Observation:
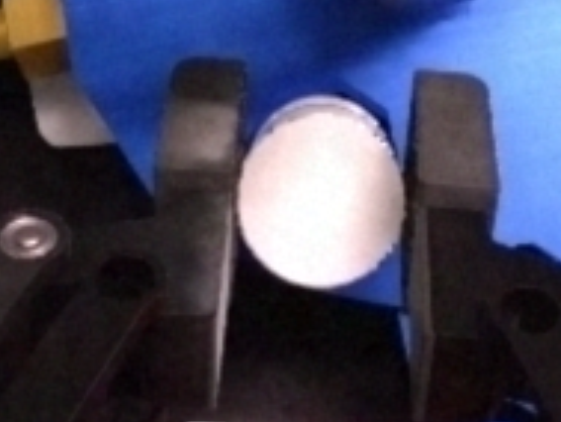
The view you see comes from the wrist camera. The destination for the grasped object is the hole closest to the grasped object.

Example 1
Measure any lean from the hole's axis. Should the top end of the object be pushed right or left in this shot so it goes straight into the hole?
Left.
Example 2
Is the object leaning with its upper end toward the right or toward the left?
Its upper end is leaning toward the right.
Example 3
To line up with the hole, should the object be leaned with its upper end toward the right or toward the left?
Its upper end should be leaned toward the left.
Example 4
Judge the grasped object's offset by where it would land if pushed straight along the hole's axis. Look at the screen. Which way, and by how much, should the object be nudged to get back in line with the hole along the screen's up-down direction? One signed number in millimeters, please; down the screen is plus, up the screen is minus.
-1.8 mm
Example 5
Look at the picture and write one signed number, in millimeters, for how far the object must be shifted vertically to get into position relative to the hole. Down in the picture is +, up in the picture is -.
-1.8 mm
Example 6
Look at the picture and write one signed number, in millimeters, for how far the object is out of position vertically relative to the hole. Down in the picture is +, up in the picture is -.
+1.8 mm
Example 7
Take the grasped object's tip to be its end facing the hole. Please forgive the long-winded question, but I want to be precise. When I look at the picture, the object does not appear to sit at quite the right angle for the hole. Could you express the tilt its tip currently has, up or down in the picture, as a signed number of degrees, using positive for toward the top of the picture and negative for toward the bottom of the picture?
+9°
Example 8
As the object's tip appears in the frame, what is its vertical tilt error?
Tip tilted up
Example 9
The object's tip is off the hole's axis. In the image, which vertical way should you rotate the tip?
Down
